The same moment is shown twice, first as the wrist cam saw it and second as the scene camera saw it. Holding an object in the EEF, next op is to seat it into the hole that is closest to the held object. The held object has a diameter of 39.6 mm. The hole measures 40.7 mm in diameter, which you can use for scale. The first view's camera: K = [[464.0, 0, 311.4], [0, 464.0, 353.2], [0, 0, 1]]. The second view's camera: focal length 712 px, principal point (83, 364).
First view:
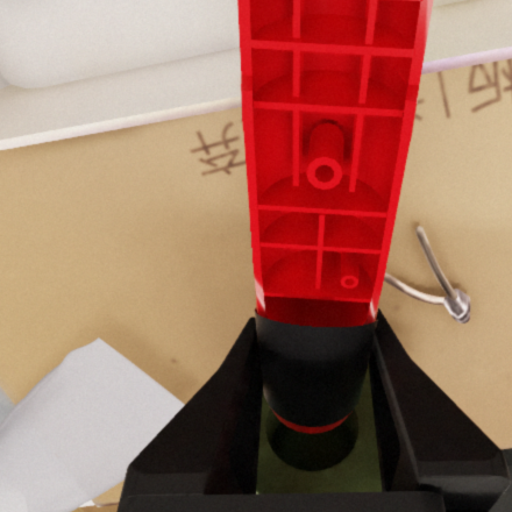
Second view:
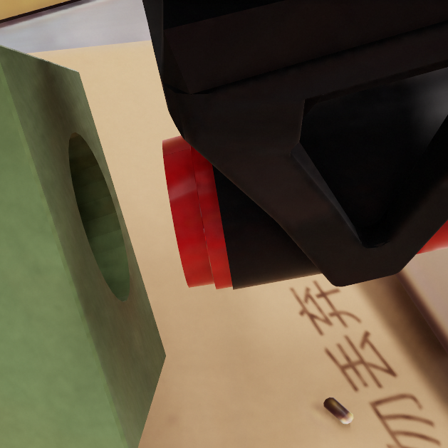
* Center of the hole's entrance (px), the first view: (312, 425)
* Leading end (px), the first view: (311, 395)
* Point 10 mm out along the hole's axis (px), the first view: (312, 416)
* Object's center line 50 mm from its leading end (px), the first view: (316, 315)
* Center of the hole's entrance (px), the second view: (101, 218)
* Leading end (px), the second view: (176, 214)
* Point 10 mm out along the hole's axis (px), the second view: (142, 205)
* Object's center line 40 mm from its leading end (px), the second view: (353, 178)
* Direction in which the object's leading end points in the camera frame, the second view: [-0.96, 0.16, 0.22]
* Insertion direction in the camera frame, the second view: [-0.93, 0.24, 0.28]
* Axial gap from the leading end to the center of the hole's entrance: 17 mm
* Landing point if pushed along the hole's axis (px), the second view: (110, 235)
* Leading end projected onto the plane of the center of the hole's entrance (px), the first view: (311, 411)
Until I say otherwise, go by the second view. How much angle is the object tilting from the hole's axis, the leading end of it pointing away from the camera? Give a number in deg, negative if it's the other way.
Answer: -3
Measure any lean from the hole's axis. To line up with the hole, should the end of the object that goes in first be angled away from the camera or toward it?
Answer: away
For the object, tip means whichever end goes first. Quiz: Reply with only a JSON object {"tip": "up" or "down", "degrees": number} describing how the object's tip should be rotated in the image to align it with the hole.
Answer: {"tip": "down", "degrees": 6}
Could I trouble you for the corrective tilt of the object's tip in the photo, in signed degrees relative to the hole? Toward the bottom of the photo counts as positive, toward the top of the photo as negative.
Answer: +6°
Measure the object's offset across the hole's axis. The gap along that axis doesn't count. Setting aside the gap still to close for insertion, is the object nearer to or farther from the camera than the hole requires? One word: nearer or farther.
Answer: farther
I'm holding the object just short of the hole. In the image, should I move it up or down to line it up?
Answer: up
